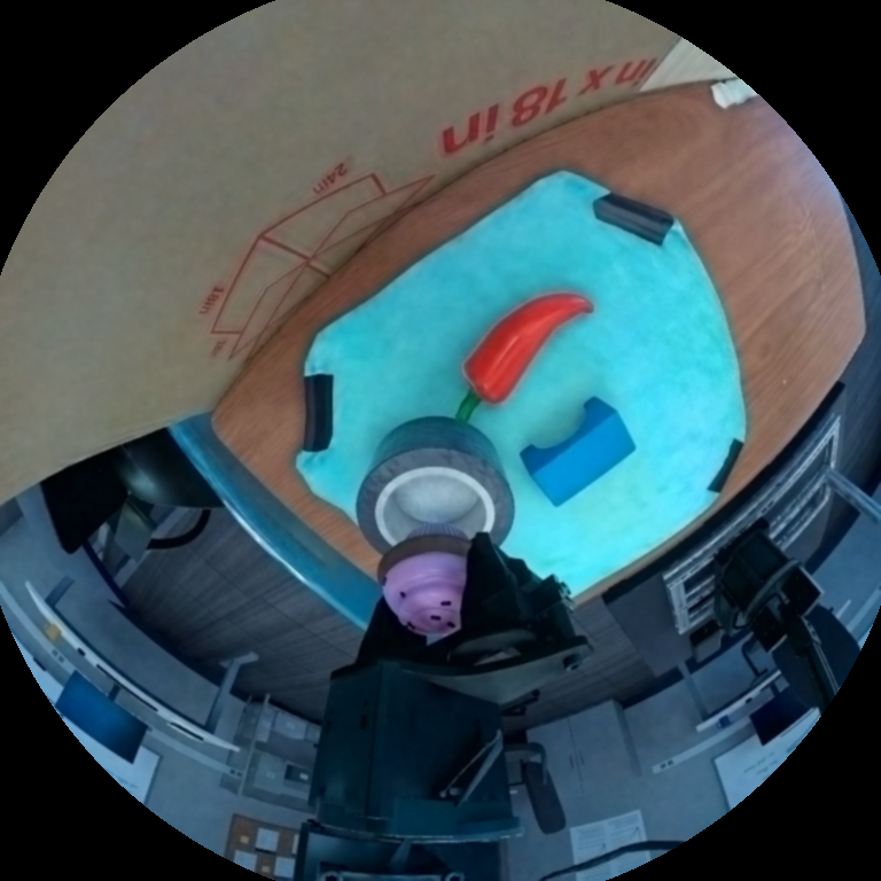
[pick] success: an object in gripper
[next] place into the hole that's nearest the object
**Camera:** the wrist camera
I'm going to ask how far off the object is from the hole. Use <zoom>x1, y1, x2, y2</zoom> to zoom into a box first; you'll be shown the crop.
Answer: <zoom>310, 430, 590, 710</zoom>
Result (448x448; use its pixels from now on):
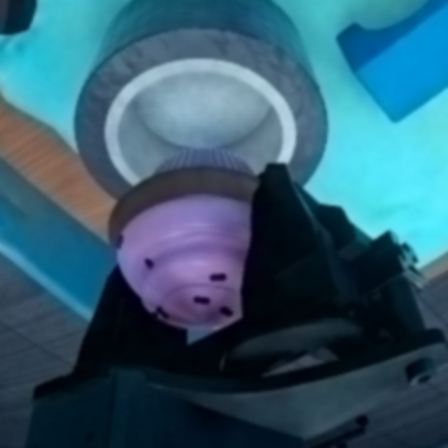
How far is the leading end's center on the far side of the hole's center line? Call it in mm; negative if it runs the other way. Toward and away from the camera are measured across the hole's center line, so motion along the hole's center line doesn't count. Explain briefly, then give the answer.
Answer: Leading end at (204, 183), hole at (200, 142)
Gap along the axis ≈ 15.4 mm
Pushed straight in, it lands at (204, 151)
Its miss has a component of 9.2 px further from the camera
Scale that way ≈ 2.37 px/mm
Offset = 9.2 / 2.37 = 3.9 mm
Answer: 3.9
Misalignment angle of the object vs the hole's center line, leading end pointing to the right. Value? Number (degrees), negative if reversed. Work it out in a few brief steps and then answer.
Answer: Leading end at (204, 183)
50 mm back along its center line: (204, 321)
If it were straight, that would be at (202, 323)
The difference has a component of 1.9 px to the right
At about 4.31 px/mm, that's 1.9 / 4.31 = 0.4 mm
Its rear end leans asin(0.4 / 50) = 0° that way
Answer: 0
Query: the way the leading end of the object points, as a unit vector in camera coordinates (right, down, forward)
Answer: [-0.01, -0.40, 0.92]
